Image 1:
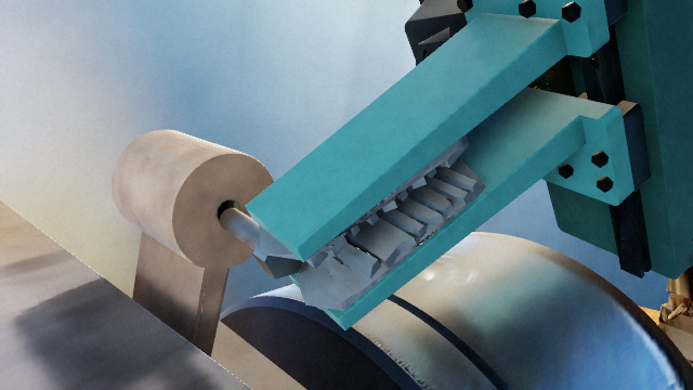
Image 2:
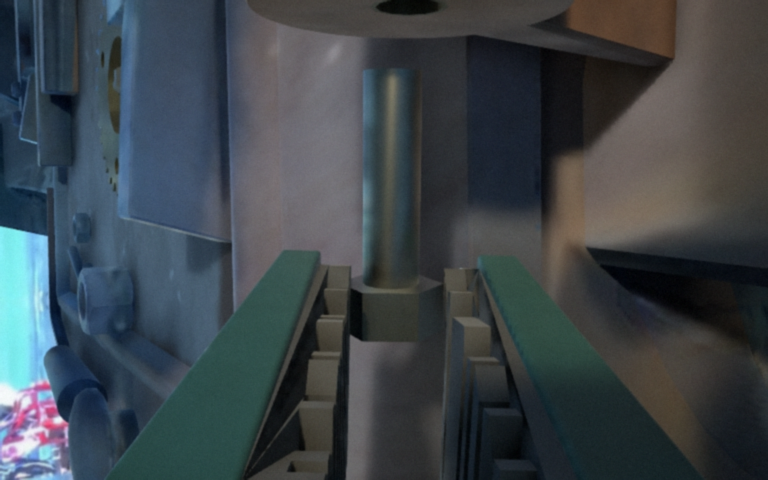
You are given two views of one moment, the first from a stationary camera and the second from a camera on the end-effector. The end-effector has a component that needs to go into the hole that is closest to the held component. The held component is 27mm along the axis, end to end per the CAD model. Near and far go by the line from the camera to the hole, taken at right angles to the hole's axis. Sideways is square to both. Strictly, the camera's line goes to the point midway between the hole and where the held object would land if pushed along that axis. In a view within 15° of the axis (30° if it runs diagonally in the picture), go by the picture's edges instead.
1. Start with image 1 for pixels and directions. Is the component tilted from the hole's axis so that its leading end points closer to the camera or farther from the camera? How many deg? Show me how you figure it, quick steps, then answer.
If it were straight, the component would be seen about 35° from end-on
It's seen about 33° from end-on
Its rear end leans 35 - 33 = 2° closer to the camera, so its leading end points farther from the camera
=> Farther, 2 degrees

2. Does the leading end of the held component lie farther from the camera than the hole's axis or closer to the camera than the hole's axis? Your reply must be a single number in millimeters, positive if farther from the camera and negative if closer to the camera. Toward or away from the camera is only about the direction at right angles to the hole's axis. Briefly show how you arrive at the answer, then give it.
Image 1: leading end at (230, 219), hole at (228, 212)
Image 2: leading end at (392, 70), hole at (409, 7)
Let g be the gap along the axis, d the offset away from image 1's camera, and s the offset downward in image 1
s ≈ 1.3 mm
In image 1 it looks 1.2 mm out along the axis: 0.56 g + 0.83 d - 0.01 s = 1.2
In image 2 it looks 6.1 mm out along the axis: 0.97 g - 0.09 d + 0.21 s = 6.1
Solving: g = 5.8 mm, d = -2.4 mm
=> -2.4

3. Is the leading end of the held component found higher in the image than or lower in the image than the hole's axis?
Lower
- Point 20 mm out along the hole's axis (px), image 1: (271, 232)
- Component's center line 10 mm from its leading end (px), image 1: (249, 231)
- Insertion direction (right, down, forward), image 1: [-0.65, -0.23, 0.72]
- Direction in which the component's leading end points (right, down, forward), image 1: [-0.60, -0.27, 0.75]
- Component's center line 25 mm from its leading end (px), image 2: (390, 310)
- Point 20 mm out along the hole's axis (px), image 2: (408, 212)
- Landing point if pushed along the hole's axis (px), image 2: (392, 12)
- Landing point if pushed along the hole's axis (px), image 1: (218, 213)

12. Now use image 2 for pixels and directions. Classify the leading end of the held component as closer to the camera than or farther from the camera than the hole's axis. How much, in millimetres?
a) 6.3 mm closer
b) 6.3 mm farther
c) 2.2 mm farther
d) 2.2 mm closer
c

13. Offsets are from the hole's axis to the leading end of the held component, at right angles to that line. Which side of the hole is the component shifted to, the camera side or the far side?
The far side, 2.2 mm.
